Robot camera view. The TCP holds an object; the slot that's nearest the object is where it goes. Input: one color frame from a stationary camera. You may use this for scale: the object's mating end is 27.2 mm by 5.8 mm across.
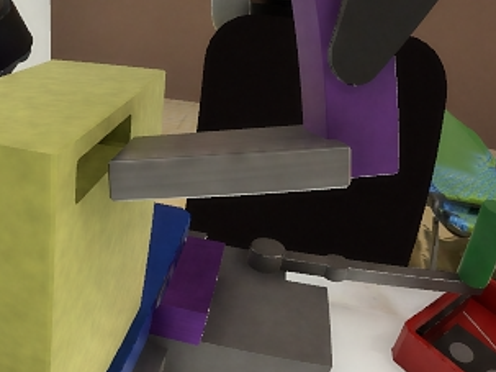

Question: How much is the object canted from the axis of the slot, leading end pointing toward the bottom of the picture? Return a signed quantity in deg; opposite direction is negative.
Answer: 13
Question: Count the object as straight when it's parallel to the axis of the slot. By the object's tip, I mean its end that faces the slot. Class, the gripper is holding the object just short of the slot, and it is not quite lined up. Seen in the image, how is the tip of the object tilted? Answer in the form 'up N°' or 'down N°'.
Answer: down 13°
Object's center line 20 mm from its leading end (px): [243, 156]
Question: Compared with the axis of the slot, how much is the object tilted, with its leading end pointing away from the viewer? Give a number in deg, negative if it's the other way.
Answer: -5
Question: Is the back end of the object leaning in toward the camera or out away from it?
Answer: away
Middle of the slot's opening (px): [107, 153]
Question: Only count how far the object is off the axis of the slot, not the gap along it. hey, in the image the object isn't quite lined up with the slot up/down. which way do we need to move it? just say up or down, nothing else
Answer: up
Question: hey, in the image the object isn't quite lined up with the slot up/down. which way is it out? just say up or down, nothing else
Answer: down
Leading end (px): [122, 164]
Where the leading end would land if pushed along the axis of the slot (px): [102, 160]
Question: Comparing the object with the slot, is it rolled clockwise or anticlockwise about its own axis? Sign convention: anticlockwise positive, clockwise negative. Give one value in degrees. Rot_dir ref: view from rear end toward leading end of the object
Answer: -10
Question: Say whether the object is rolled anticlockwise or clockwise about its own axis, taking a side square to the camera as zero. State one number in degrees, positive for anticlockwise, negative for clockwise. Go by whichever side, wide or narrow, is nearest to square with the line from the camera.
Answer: 10
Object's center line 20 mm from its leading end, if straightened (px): [242, 184]
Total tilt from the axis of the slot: 14 degrees
